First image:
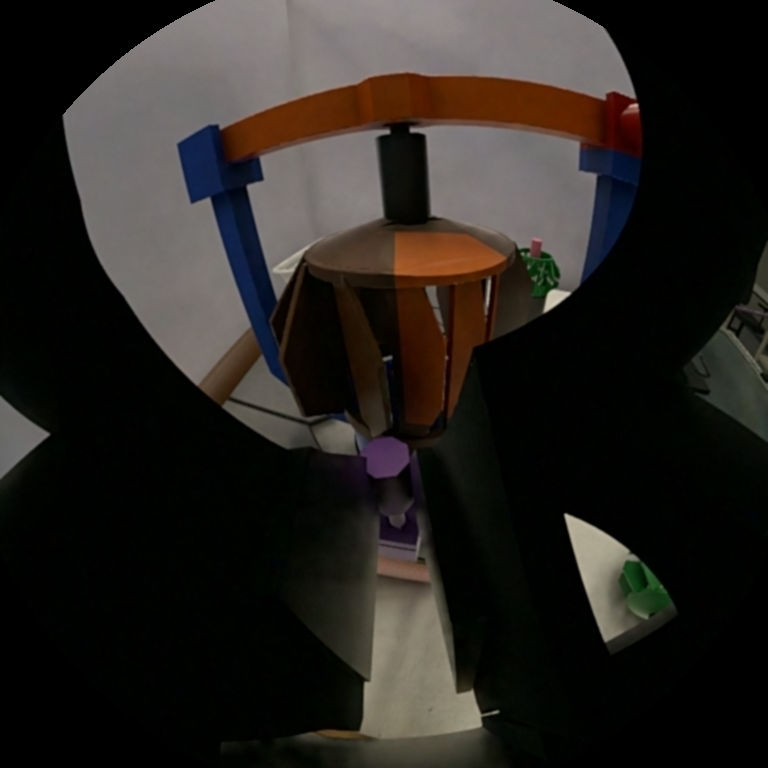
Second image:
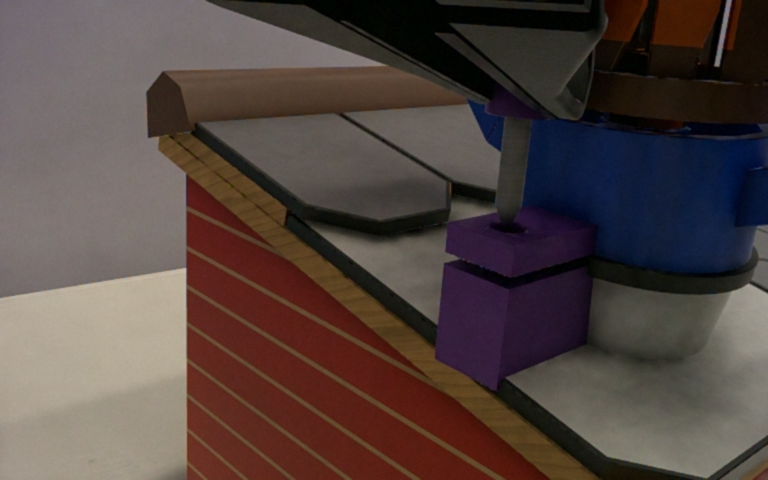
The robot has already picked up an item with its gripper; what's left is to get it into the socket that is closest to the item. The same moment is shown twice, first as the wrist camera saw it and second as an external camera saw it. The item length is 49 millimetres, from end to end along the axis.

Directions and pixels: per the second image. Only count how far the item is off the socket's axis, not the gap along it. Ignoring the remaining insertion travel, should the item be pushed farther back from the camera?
Yes.
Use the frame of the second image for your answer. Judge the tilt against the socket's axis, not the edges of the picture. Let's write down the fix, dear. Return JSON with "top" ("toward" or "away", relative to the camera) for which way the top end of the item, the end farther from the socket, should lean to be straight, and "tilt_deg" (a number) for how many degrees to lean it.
{"top": "toward", "tilt_deg": 4}
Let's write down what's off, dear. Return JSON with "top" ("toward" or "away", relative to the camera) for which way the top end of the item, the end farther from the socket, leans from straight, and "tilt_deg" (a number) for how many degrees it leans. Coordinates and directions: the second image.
{"top": "away", "tilt_deg": 4}
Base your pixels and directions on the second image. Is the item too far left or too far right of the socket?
left
